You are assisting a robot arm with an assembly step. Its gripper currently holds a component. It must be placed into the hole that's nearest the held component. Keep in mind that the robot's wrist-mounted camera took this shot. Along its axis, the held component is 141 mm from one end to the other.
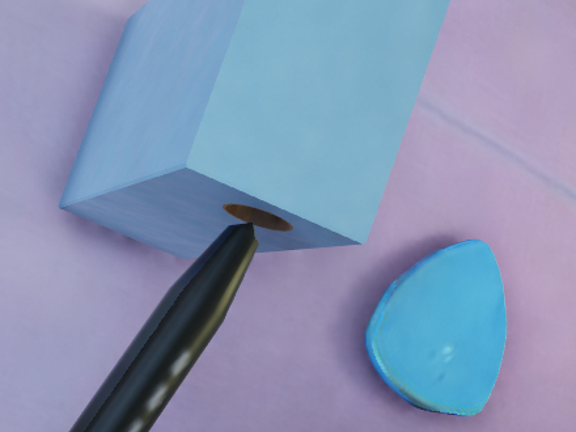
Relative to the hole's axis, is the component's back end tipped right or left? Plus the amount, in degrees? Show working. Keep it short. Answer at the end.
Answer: Leading end at (252, 222)
30 mm back along its center line: (149, 371)
If it were straight, that would be at (191, 394)
The difference has a component of 46.0 px left
At about 6.26 px/mm, that's 46.0 / 6.26 = 7.3 mm
Its back end leans asin(7.3 / 30) = 14° that way, so its leading end points right
Final answer: left, 14 degrees

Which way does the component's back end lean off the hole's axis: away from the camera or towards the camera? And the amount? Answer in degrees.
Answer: towards, 6 degrees

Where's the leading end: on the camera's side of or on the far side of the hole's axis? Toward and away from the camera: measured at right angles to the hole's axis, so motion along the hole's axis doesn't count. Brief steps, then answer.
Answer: Leading end at (252, 222), hole at (257, 217)
Gap along the axis ≈ 2.3 mm
Pushed straight in, it lands at (257, 209)
Its miss has a component of 7.8 px towards the camera
Scale that way ≈ 1.32 px/mm
Offset = 7.8 / 1.32 = 5.9 mm
Final answer: camera's side

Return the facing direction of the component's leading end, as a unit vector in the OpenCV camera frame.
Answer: [0.57, -0.81, 0.13]

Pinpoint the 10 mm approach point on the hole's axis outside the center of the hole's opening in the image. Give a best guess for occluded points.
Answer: (237, 272)

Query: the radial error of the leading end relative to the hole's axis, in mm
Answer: 5.9 mm
